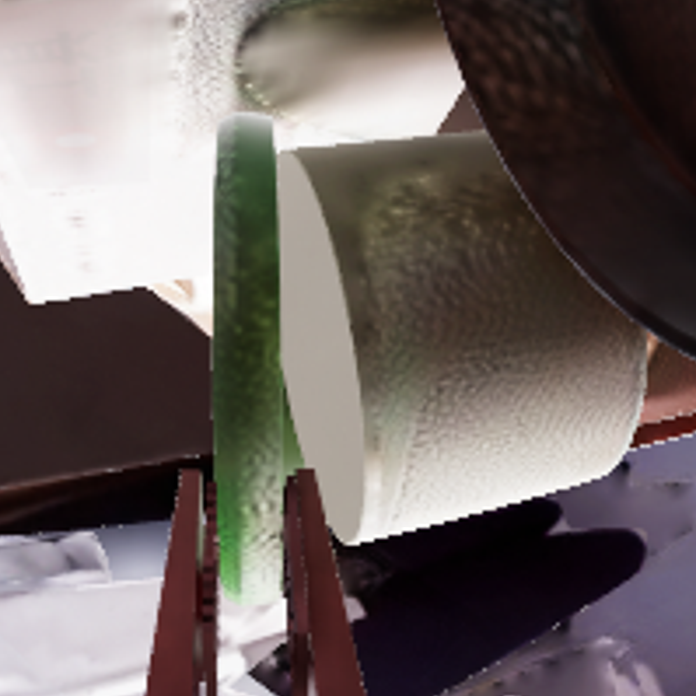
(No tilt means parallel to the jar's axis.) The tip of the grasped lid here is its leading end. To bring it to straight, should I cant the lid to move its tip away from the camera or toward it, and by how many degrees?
Tip away from the camera, 6.6°
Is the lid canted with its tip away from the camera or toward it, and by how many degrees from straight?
Tip toward the camera, 6.6°
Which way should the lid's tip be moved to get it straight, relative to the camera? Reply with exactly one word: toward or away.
away
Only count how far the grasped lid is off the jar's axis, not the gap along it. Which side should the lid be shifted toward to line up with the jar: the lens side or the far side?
the far side
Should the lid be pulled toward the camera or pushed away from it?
pushed
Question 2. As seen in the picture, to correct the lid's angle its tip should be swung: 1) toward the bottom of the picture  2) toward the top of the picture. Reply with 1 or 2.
2
